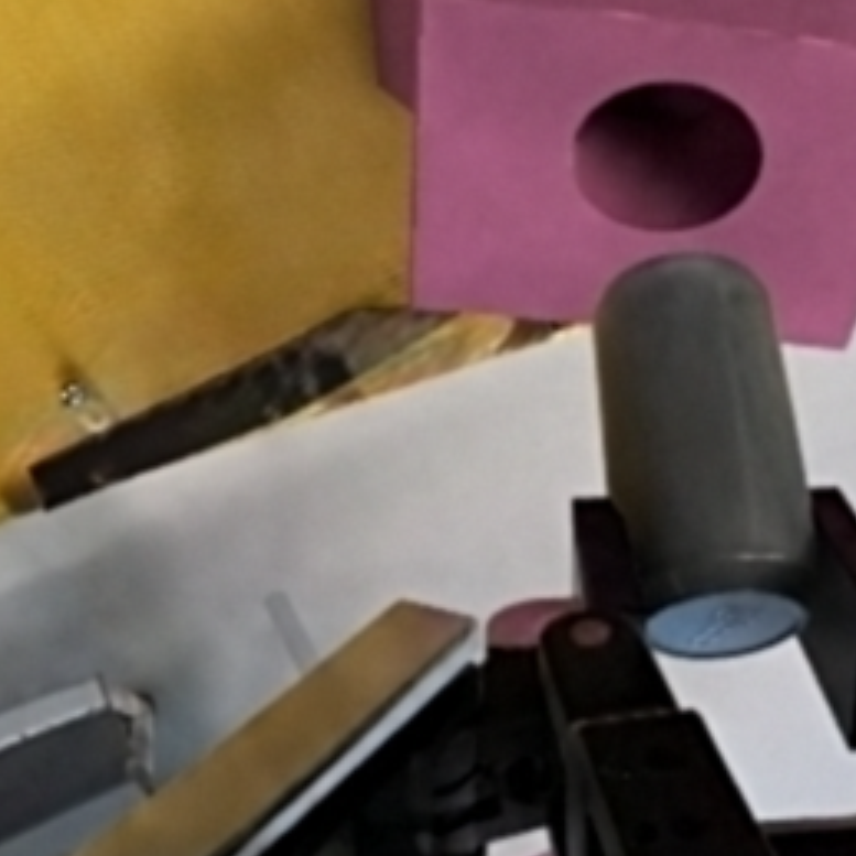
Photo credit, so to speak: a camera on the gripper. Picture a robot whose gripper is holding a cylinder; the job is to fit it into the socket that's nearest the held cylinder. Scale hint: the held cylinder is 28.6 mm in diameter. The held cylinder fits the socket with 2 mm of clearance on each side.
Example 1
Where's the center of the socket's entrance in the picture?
[666, 160]
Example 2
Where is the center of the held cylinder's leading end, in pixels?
[680, 307]
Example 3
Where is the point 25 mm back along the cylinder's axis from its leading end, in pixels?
[700, 441]
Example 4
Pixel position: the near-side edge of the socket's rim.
[660, 81]
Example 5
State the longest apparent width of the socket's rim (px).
193 px
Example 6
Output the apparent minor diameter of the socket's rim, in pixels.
150 px
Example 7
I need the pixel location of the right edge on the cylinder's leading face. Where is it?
[768, 298]
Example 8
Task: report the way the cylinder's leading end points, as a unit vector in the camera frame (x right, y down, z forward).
[-0.03, -0.85, 0.52]
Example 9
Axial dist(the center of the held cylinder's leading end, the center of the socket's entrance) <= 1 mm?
No
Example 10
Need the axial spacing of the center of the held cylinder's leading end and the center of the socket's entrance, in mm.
27.2 mm
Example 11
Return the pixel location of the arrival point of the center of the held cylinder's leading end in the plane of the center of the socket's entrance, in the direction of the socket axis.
[673, 195]
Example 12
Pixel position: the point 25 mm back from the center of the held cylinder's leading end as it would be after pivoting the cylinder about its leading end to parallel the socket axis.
[688, 432]
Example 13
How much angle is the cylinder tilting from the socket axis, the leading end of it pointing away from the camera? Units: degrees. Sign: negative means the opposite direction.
-6
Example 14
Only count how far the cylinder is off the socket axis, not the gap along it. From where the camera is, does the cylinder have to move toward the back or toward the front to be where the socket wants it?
front
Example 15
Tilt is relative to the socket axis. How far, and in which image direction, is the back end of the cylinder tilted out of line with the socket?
4° to the right
